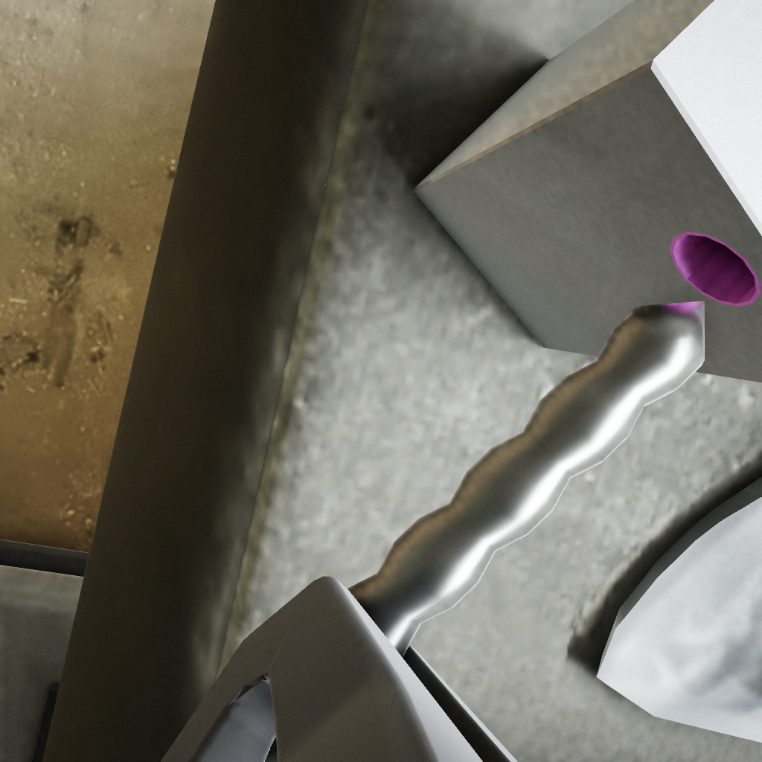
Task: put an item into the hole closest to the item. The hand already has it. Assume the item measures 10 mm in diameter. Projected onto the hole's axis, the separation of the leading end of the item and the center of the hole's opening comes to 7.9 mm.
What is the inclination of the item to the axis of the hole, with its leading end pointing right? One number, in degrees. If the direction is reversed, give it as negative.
1.5

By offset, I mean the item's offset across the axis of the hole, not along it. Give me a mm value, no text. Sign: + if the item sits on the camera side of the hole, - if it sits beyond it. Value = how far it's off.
7.2

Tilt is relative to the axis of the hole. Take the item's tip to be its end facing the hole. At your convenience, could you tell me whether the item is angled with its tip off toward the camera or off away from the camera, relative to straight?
Toward
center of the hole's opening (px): (712, 269)
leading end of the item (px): (704, 300)
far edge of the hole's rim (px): (696, 287)
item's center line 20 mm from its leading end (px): (582, 419)
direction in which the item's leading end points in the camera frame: [0.72, -0.70, 0.01]
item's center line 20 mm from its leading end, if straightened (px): (588, 420)
